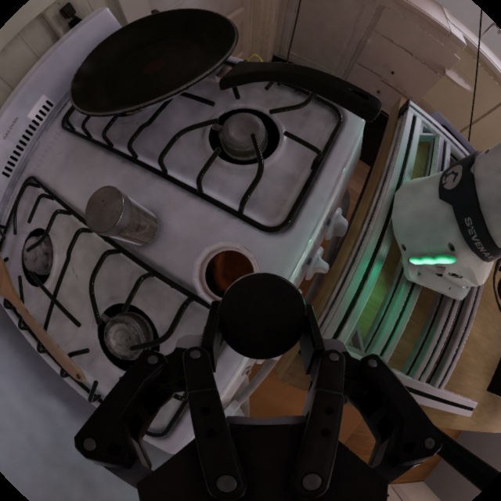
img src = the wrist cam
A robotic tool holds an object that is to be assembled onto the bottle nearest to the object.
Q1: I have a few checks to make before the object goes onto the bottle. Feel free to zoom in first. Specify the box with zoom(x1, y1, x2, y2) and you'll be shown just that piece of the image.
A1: zoom(180, 190, 370, 380)
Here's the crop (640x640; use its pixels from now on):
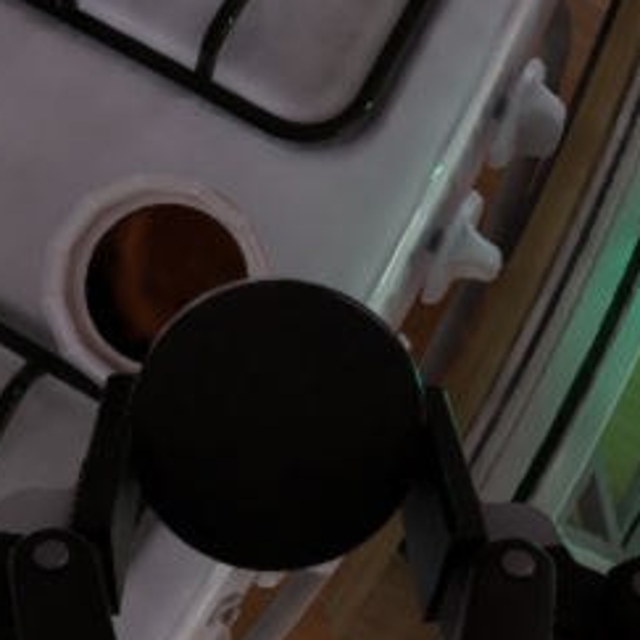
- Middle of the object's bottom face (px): (270, 411)
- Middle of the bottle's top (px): (152, 287)
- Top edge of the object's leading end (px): (271, 276)
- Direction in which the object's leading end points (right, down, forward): [-0.04, 0.08, 1.00]
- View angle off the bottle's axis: 5 deg
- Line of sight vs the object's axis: 12 deg
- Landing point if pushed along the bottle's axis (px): (268, 406)
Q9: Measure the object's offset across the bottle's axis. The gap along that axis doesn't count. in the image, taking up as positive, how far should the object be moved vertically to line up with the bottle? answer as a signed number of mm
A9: +23 mm
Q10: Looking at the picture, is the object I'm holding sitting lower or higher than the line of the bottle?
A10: lower
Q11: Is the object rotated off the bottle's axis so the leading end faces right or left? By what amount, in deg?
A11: Left, 1 deg
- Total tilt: 1 deg
